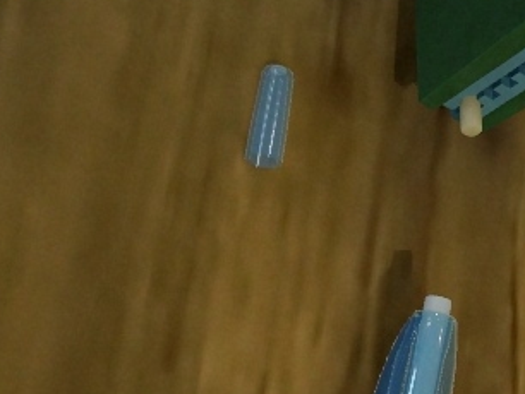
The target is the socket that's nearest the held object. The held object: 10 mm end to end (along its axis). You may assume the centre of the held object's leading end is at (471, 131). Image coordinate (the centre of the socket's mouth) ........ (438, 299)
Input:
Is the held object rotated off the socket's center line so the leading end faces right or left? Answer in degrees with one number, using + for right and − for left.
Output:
12
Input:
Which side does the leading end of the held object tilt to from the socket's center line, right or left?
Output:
Right
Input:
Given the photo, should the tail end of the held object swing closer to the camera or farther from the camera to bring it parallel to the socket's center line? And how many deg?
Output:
15° closer
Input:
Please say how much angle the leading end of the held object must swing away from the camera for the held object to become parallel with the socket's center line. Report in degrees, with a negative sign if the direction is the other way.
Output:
15
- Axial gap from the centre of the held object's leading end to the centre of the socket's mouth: 29.7 mm
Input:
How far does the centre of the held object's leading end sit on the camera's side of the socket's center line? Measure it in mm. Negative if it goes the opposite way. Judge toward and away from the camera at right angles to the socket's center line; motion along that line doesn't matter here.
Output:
-1.2
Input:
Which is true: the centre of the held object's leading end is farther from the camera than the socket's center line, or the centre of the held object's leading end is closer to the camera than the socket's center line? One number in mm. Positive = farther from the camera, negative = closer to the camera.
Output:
1.2
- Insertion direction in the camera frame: [-0.18, 0.96, -0.20]
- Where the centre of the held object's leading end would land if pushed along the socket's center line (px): (438, 301)
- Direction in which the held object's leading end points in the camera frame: [0.05, 0.90, -0.43]
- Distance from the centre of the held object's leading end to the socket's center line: 1.2 mm
